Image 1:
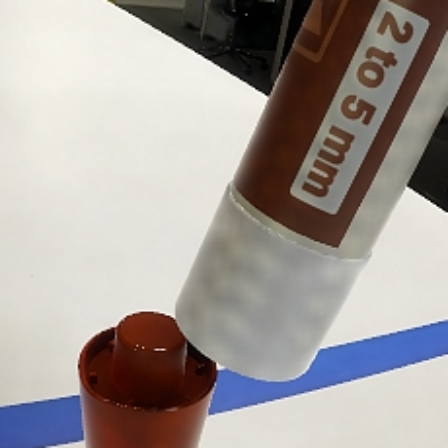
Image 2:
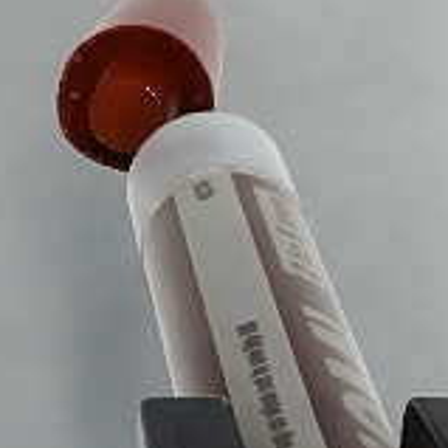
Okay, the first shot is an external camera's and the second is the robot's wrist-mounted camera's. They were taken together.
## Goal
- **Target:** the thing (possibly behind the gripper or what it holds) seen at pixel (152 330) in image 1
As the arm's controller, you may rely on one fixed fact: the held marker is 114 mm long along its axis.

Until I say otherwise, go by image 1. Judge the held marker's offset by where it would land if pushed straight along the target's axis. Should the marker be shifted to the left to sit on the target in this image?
Yes
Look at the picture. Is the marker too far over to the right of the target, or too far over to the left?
right
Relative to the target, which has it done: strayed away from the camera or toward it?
toward
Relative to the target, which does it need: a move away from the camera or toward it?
away
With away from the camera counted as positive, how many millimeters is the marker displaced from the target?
-2.6 mm
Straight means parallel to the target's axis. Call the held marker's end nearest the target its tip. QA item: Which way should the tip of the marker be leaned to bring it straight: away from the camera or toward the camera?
The tip should be leaned 4.4° away from the camera.
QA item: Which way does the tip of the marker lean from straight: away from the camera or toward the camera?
The tip leans 4.4° toward the camera.
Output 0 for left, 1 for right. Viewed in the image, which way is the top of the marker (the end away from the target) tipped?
1
